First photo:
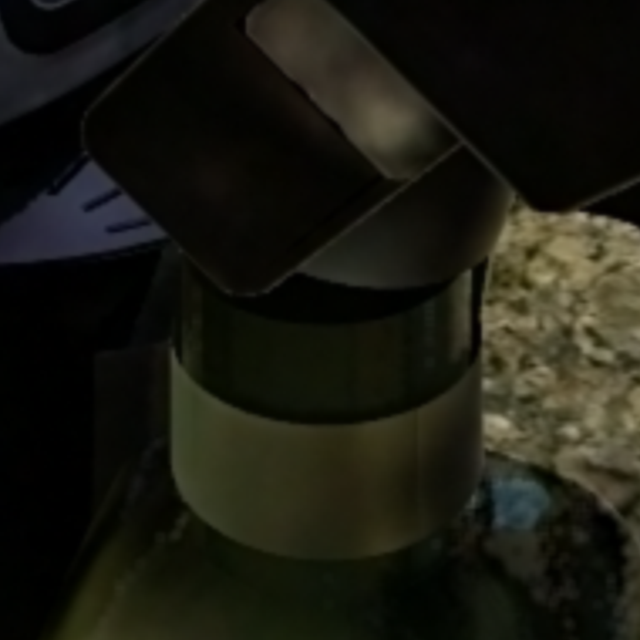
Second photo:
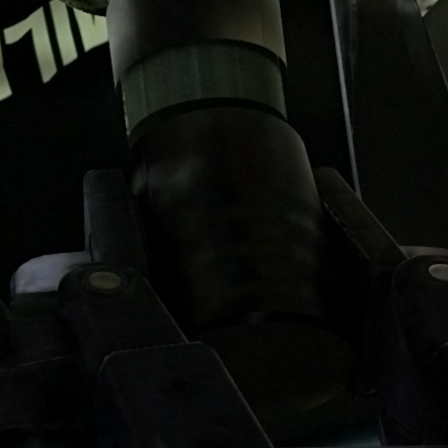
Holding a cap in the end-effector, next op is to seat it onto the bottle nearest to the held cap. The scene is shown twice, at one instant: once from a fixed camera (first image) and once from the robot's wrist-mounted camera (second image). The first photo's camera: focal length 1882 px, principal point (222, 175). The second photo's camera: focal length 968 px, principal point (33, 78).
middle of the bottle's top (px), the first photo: (324, 238)
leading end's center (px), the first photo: (343, 177)
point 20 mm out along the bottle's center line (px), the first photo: (323, 53)
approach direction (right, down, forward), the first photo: [0.03, 0.85, 0.53]
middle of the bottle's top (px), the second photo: (207, 136)
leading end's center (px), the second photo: (213, 170)
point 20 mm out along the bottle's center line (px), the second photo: (221, 246)
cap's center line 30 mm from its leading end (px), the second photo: (243, 329)
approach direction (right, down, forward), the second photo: [-0.02, -0.86, 0.51]
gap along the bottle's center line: 7.2 mm
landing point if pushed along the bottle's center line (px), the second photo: (208, 131)
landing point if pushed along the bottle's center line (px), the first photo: (343, 242)
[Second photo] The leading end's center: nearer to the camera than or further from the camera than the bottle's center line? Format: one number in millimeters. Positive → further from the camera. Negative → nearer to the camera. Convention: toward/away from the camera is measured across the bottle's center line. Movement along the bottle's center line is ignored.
-1.9
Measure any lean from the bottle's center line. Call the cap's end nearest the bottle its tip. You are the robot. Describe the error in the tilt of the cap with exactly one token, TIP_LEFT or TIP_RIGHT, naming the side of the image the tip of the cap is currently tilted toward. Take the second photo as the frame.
TIP_LEFT
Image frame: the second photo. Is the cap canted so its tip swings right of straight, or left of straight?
Left
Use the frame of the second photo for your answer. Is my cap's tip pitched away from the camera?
Yes.
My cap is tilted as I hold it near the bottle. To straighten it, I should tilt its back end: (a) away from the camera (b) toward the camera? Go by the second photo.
a
